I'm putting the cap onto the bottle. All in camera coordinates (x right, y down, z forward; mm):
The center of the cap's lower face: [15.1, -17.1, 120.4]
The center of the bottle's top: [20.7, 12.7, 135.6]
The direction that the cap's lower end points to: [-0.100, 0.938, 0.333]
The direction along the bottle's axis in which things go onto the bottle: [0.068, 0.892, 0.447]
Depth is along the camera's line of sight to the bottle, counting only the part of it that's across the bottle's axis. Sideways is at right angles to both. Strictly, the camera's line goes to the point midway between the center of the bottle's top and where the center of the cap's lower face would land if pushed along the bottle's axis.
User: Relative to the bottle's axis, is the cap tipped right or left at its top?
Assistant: right

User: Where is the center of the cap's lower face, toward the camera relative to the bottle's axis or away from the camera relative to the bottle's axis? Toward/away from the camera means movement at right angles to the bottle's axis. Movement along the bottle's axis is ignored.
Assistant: toward

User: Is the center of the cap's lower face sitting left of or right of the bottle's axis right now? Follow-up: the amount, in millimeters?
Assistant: left, 3 mm

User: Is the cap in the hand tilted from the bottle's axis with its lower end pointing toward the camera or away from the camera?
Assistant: toward
